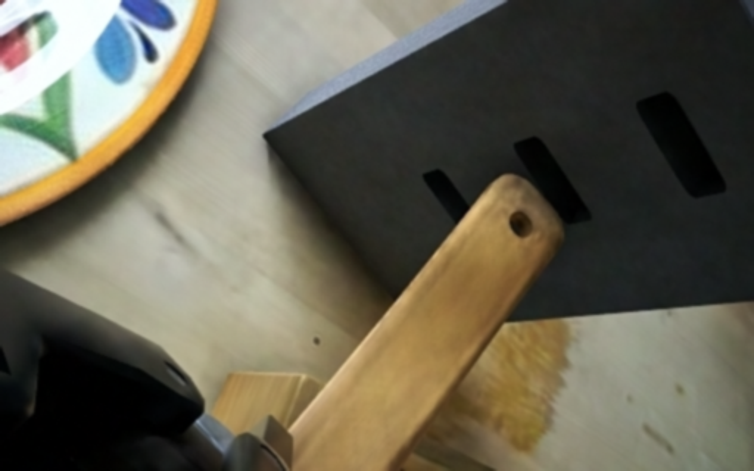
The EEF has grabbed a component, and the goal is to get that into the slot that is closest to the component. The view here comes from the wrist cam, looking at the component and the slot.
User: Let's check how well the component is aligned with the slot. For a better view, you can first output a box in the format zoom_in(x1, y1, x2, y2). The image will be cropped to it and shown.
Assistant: zoom_in(280, 51, 700, 471)
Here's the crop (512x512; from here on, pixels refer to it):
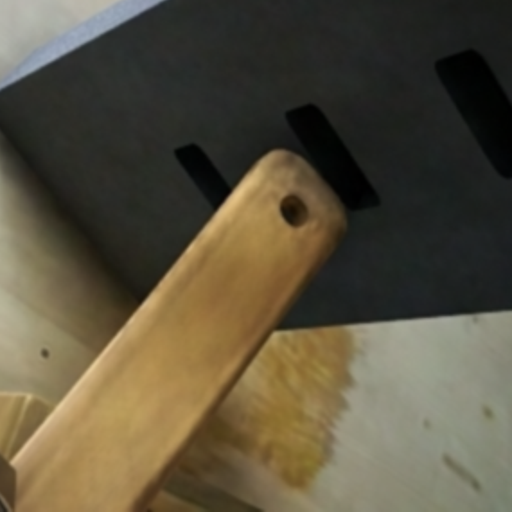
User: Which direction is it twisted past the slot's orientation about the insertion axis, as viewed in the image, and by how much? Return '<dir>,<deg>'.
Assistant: counterclockwise,15
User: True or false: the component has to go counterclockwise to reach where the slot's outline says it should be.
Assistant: False.
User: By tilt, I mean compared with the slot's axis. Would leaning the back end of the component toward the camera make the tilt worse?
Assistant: Yes
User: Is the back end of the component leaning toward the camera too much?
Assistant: Yes
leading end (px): [313, 181]
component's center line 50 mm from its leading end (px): [213, 307]
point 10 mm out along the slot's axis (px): [315, 184]
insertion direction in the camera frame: [0.55, -0.64, 0.54]
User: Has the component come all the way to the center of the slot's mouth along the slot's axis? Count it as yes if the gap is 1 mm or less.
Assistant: no
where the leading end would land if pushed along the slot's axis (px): [329, 158]
